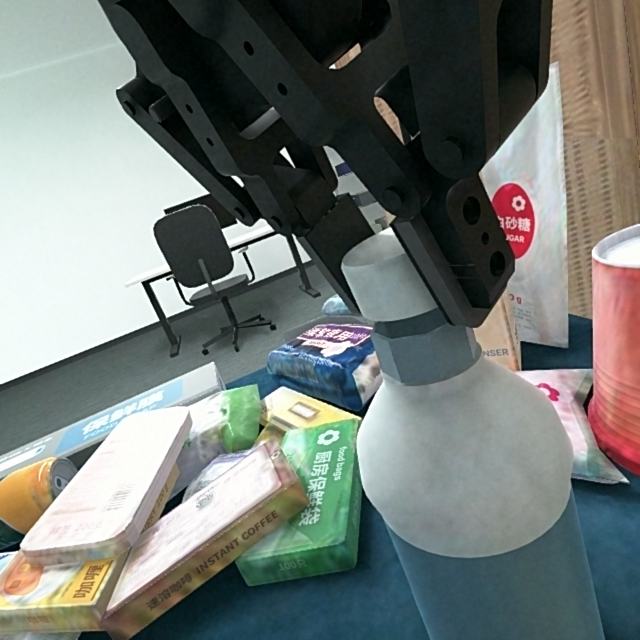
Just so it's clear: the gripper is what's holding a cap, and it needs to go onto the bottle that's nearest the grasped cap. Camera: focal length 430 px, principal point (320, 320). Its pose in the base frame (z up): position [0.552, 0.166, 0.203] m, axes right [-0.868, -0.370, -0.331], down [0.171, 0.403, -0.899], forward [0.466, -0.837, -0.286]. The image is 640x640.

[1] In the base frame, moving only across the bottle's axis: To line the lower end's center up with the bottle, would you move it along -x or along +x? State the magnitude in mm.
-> +x, 0.6 mm
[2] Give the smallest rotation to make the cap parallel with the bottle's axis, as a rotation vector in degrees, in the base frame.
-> [6, -3, 0]
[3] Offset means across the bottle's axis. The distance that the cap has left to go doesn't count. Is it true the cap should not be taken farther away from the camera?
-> Yes
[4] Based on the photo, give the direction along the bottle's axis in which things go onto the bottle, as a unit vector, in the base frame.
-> [0.00, 0.00, -1.00]
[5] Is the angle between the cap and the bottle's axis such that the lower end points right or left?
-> right
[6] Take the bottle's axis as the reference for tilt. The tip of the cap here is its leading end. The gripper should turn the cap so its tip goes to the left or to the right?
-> So the tip goes to the left.
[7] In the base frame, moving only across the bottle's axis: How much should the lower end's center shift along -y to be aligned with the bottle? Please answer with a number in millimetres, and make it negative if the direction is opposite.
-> -4.5
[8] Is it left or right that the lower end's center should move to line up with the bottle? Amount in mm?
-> left, 1.8 mm
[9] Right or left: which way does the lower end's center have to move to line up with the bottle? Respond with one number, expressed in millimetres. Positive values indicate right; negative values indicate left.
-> -1.8
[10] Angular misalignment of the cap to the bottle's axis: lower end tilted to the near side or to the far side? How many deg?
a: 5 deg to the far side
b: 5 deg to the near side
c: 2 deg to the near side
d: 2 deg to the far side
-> a
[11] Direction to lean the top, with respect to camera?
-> Away from the camera.
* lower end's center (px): (415, 290)
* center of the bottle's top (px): (417, 318)
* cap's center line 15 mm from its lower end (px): (398, 246)
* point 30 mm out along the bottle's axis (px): (389, 223)
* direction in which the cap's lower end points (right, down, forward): [0.41, 0.85, 0.34]
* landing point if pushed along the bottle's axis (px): (421, 312)
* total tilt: 6 deg
